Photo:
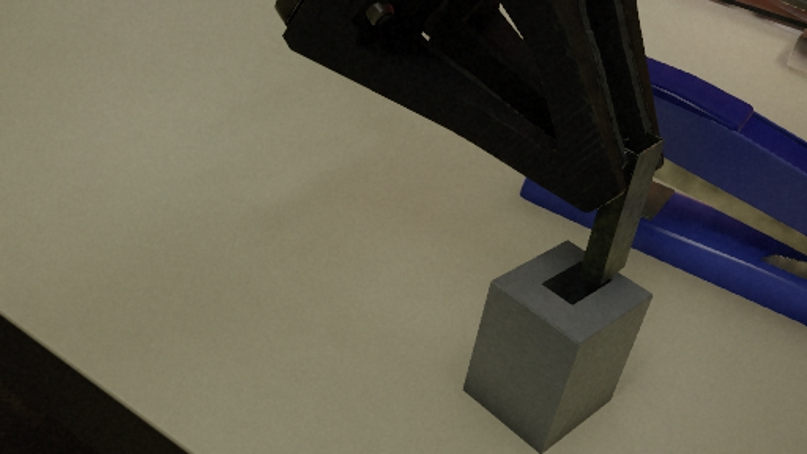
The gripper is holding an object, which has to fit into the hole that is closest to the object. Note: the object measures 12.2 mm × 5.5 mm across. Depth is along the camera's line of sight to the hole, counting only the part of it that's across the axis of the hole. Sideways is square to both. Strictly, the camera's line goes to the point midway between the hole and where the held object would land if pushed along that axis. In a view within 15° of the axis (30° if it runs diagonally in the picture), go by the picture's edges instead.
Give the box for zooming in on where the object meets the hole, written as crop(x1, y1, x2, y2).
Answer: crop(480, 100, 770, 390)
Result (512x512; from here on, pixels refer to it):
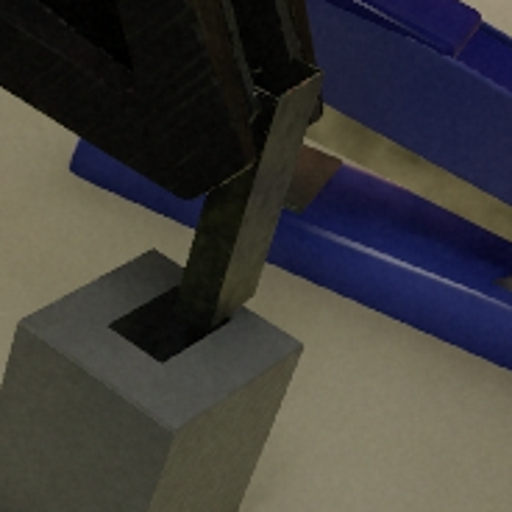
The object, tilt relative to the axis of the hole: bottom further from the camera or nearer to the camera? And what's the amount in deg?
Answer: 1.3 deg nearer
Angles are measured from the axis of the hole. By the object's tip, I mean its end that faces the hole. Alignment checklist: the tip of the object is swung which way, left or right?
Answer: right
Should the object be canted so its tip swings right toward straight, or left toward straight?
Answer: Left
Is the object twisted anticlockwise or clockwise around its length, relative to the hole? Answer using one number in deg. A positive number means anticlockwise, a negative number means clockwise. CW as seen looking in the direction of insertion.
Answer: +4.3
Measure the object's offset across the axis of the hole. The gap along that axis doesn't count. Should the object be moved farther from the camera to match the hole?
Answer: No
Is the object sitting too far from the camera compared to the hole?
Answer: Yes
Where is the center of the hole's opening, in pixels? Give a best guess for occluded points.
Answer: x=170, y=322
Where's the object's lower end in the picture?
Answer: x=214, y=303
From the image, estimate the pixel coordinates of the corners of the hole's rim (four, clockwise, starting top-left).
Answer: x=106, y=325, x=177, y=284, x=232, y=320, x=162, y=364
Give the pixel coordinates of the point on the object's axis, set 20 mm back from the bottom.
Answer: x=252, y=175
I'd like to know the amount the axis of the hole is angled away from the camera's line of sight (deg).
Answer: 54.9
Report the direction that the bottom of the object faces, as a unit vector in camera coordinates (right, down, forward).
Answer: [-0.12, 0.84, 0.54]
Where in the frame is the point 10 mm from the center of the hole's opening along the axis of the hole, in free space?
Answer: x=190, y=261
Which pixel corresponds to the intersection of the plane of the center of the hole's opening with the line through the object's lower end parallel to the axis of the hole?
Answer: x=211, y=310
